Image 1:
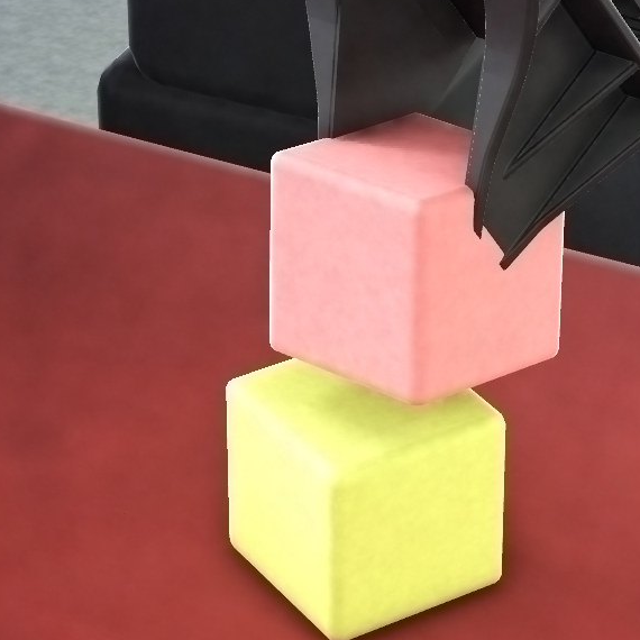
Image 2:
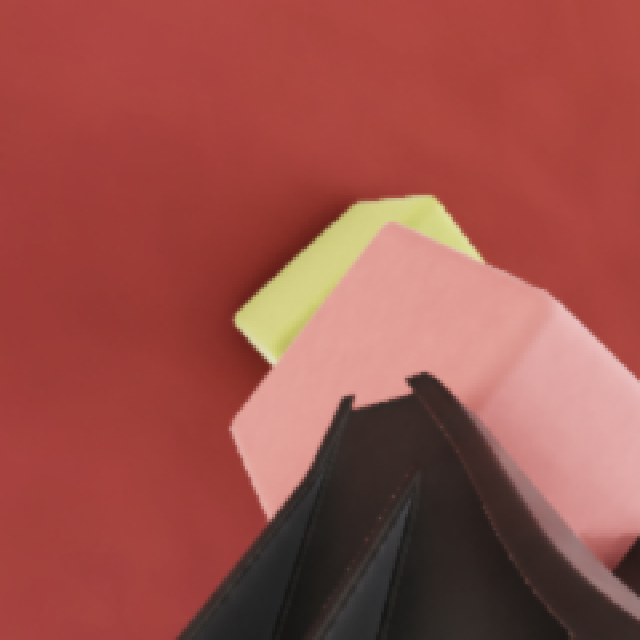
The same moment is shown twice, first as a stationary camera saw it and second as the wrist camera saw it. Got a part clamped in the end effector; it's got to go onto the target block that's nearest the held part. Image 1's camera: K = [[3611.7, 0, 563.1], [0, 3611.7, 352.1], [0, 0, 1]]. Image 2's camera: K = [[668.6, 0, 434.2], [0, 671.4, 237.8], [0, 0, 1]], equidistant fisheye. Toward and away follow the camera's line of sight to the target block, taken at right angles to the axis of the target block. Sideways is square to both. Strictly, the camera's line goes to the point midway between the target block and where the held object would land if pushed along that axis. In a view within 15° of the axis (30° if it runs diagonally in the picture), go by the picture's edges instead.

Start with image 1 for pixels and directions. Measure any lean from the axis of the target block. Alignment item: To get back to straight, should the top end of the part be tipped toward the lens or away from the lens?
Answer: The top end should be tipped 11.2° toward the lens.
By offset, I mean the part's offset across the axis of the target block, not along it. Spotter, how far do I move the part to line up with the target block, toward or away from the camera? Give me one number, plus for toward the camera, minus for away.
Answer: +3.9 mm
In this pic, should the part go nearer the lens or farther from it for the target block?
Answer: Nearer
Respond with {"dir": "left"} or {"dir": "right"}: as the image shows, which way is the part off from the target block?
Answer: {"dir": "right"}
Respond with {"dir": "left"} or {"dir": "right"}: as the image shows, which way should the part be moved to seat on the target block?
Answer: {"dir": "left"}
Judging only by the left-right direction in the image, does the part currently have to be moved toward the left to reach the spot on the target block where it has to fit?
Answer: Yes
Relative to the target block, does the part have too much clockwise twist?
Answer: No.
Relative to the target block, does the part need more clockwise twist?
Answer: Yes.
